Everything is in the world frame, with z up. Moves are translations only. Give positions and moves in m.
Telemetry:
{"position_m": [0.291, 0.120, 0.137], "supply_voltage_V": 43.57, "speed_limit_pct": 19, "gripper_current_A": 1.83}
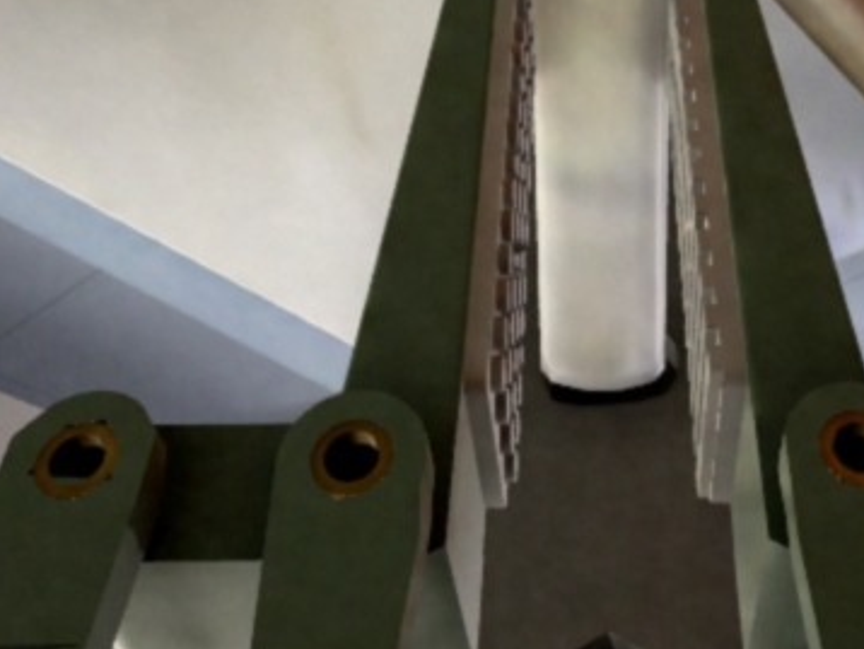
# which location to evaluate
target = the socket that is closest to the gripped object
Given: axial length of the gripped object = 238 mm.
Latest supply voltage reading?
43.57 V
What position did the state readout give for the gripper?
[0.291, 0.120, 0.137]
